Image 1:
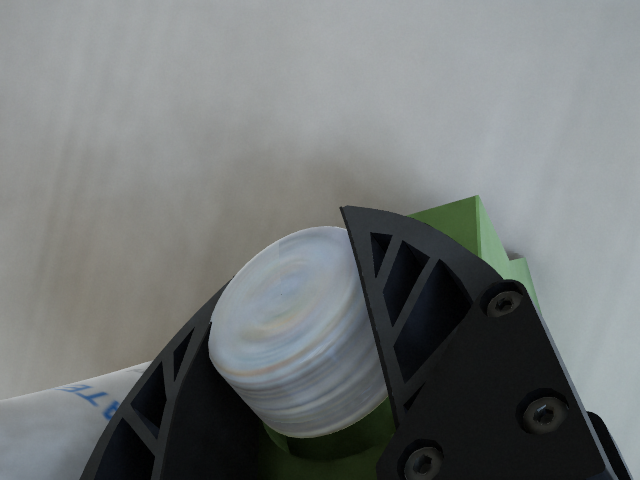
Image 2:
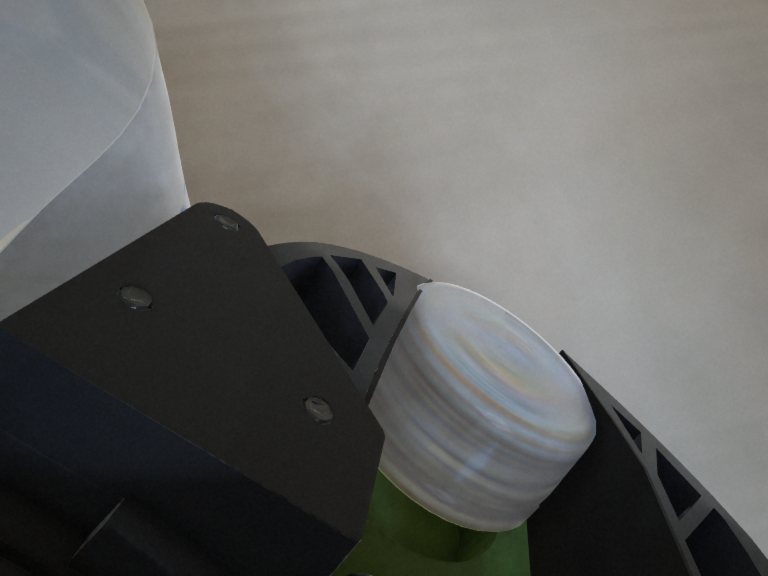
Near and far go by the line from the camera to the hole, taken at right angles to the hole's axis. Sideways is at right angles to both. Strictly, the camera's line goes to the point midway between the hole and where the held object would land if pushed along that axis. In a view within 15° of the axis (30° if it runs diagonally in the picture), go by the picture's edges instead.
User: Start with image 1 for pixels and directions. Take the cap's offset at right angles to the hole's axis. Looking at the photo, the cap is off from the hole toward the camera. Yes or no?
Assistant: Yes
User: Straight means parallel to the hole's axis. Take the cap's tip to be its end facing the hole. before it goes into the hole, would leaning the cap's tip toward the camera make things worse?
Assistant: yes
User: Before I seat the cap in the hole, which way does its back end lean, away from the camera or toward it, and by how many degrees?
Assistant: Away from the camera, by 3 degrees.
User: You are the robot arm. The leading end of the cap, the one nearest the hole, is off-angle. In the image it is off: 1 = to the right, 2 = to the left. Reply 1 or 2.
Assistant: 1
